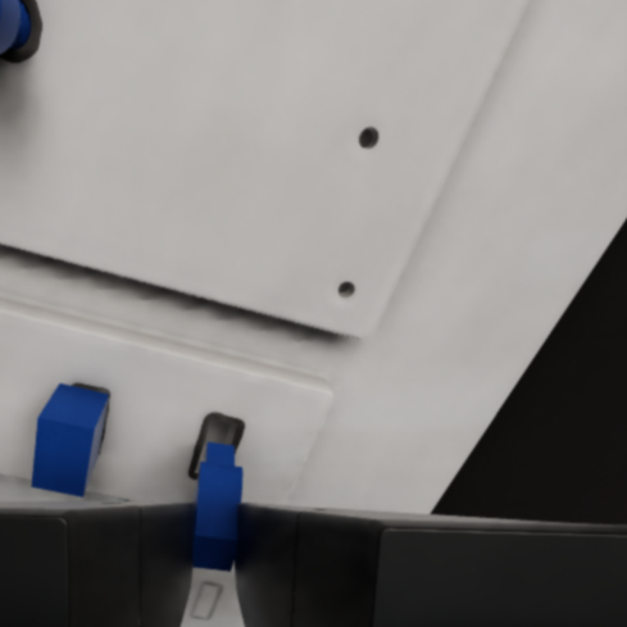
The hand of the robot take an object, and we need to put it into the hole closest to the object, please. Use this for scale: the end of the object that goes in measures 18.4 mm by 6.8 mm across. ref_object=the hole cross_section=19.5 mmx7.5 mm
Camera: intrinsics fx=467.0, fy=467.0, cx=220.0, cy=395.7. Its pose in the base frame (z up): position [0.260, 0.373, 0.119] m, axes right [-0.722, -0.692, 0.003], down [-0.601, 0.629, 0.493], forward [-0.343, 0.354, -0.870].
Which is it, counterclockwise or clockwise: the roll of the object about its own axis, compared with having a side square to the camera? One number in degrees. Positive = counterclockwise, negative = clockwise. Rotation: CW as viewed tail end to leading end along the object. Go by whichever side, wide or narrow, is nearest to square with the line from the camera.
-8

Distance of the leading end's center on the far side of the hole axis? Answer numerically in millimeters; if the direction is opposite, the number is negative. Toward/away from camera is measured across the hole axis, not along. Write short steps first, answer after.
Leading end at [214, 472], hole at [215, 450]
Gap along the axis ≈ 8.7 mm
Pushed straight in, it lands at [215, 451]
Its miss has a component of 1.7 px away from the camera
Scale that way ≈ 2.96 px/mm
Offset = 1.7 / 2.96 = 0.6 mm
Final answer: 0.6

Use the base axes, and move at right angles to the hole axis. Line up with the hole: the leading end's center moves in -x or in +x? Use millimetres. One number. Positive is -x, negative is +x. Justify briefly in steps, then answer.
Move right ≈ 0.2 mm, along [-0.73, -0.68, 0.00]
Move away from the camera ≈ -0.6 mm, along [-0.68, 0.73, 0.00]
x: 0.2 × -0.73 + -0.6 × -0.68 = 0.3 mm
Final answer: -0.3

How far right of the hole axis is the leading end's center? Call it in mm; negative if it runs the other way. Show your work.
Leading end at [214, 472], hole at [215, 450]
Gap along the axis ≈ 8.7 mm
Pushed straight in, it lands at [215, 451]
Its miss has a component of 0.7 px left
Scale that way ≈ 3.64 px/mm
Offset = 0.7 / 3.64 = 0.2 mm
Final answer: -0.2

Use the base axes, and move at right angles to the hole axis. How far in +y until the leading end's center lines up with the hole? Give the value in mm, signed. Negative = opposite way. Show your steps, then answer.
Move right ≈ 0.2 mm, along [-0.73, -0.68, 0.00]
Move away from the camera ≈ -0.6 mm, along [-0.68, 0.73, 0.00]
y: 0.2 × -0.68 + -0.6 × 0.73 = -0.6 mm
Final answer: -0.6

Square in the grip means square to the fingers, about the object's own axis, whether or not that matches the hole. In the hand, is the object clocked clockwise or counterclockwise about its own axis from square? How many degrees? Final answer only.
Clockwise, 8°

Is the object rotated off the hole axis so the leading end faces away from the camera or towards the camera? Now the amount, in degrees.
Towards, 1°

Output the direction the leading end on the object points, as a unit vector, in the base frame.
[0.01, -0.02, -1.00]

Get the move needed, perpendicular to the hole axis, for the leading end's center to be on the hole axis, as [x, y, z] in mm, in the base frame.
[0.2, -0.5, 0.0]

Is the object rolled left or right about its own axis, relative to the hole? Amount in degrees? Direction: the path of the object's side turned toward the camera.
Left, 6°

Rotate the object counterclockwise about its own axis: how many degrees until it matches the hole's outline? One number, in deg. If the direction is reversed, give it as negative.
-6

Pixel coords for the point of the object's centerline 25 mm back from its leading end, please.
[213, 548]

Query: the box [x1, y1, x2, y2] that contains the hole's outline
[194, 418, 239, 479]

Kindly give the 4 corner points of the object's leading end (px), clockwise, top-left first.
[207, 441], [234, 445], [221, 499], [196, 496]

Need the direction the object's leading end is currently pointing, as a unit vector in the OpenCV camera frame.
[0.00, -0.51, 0.86]

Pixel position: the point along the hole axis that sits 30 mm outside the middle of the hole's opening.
[215, 531]

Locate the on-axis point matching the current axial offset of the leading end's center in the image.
[215, 470]

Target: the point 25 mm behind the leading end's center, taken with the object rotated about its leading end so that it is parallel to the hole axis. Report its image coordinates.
[213, 546]
